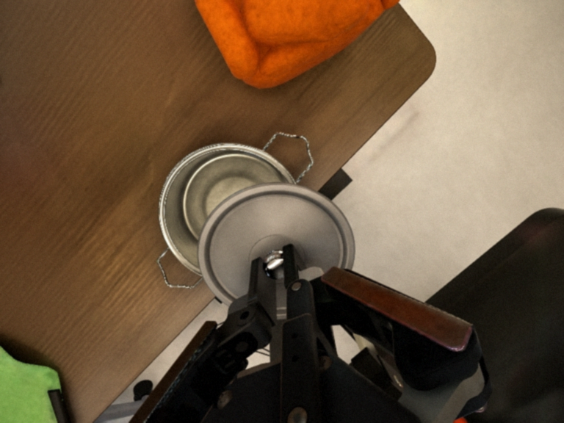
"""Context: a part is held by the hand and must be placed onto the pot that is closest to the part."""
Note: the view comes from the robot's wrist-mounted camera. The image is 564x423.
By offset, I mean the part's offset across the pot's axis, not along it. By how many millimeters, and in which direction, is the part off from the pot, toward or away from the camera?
13.2 mm away from the camera
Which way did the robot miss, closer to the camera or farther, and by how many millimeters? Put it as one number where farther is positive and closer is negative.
+13.2 mm
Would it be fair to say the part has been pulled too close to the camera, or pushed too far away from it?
pushed
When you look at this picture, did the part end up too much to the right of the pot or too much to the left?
right
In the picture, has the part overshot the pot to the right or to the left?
It has overshot to the right.
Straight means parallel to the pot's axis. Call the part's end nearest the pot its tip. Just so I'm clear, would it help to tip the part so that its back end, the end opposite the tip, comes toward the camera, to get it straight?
Yes
